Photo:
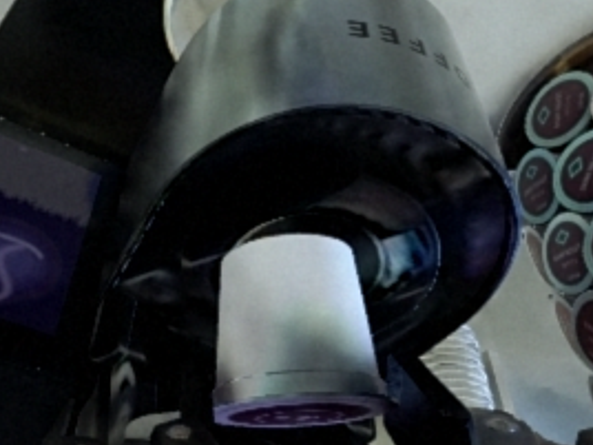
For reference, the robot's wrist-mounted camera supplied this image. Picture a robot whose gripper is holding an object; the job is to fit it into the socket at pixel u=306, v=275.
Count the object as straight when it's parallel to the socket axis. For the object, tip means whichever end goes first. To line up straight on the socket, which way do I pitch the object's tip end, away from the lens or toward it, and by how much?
Away from the lens, 22°
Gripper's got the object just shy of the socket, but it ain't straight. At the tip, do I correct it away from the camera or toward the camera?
Away
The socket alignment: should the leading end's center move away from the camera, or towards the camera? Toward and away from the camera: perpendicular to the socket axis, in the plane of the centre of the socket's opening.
away
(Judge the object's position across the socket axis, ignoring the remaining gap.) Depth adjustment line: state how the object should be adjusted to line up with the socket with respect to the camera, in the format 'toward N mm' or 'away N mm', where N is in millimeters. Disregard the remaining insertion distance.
away 27.0 mm
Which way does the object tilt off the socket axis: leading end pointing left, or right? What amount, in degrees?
left, 3 deg
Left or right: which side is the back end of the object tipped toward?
Right
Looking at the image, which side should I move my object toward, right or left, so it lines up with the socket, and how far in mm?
Right, 6.1 mm
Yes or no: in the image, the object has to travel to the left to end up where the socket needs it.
No
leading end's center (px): (285, 259)
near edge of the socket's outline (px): (305, 214)
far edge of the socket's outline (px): (307, 326)
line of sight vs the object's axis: 68 deg
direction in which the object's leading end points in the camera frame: [-0.03, -0.94, 0.34]
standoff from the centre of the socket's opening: 18.3 mm
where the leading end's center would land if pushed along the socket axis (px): (284, 216)
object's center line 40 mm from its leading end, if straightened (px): (287, 376)
